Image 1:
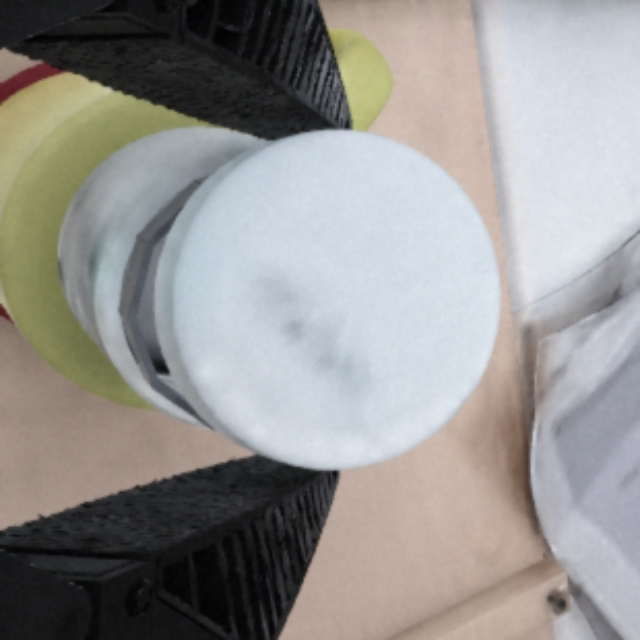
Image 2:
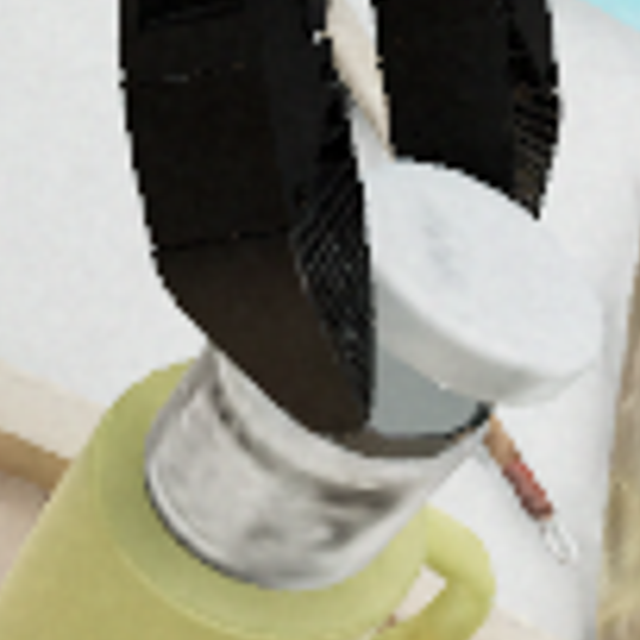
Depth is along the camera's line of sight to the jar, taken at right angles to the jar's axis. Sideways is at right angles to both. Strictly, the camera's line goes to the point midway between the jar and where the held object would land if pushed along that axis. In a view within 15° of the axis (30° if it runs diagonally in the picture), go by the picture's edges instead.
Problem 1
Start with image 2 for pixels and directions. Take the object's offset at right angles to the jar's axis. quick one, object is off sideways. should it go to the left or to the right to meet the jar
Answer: to the left
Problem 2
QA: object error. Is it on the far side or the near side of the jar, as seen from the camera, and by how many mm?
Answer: Far side, 3.6 mm
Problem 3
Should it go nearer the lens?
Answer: Yes
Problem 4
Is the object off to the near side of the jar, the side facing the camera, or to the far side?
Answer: far
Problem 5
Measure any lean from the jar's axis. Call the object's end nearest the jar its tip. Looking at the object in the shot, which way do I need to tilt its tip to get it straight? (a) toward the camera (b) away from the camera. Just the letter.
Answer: b
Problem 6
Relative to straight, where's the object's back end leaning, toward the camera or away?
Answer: It's leaning away from the camera.
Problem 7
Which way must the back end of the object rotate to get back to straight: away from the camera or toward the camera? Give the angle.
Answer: Toward the camera, 11.7°
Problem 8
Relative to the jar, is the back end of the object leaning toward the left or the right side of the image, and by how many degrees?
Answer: Toward the right side, 2.2 degrees
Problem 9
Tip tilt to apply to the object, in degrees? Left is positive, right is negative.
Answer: -2.2°
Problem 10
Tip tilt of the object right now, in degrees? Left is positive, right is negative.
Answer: +2.2°
